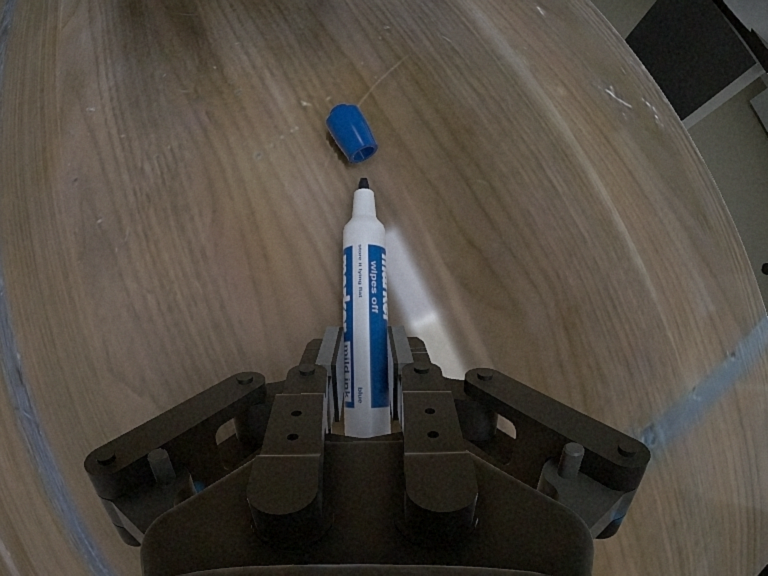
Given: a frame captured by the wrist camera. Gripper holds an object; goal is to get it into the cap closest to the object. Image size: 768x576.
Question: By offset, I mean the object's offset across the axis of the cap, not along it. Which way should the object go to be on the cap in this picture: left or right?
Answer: right
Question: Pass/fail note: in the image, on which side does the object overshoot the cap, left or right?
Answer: Left
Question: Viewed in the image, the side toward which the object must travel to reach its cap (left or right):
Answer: Right
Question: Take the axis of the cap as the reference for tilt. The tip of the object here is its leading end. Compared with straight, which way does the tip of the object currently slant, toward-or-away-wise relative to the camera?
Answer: Away from the camera
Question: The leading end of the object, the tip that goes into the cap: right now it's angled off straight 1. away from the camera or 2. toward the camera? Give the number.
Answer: 1
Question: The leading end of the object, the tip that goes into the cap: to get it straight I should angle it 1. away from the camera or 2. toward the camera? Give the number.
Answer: 2
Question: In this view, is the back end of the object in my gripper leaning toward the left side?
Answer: Yes
